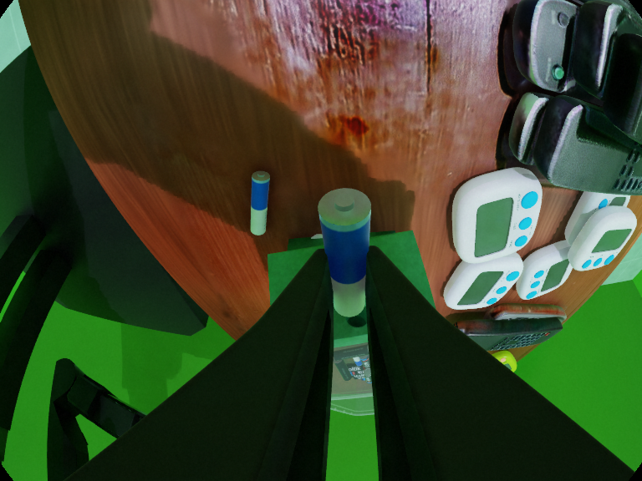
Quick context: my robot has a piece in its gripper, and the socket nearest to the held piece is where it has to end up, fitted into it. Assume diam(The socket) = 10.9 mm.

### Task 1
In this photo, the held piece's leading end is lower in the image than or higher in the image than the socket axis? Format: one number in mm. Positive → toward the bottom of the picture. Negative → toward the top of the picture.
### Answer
2.7
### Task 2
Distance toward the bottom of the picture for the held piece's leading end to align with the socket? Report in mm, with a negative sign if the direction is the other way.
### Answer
-2.7
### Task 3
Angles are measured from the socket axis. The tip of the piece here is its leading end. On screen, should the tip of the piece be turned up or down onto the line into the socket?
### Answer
up
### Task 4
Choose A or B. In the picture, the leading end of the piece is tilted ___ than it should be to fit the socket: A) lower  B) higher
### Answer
A
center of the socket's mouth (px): (357, 315)
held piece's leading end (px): (349, 303)
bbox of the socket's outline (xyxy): [345, 303, 369, 327]
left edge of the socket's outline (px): (345, 315)
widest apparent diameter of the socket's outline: 25 px
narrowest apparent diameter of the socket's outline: 24 px
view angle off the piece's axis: 25 deg
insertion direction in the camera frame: [0.10, 0.47, 0.88]
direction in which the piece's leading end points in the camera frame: [0.11, 0.62, 0.78]
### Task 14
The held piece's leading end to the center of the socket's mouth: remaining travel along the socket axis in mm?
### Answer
Unclear when looking along the axis: about 31 to 44 mm. A side view would settle it.
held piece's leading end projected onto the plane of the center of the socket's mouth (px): (349, 321)
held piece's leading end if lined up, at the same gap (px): (360, 294)
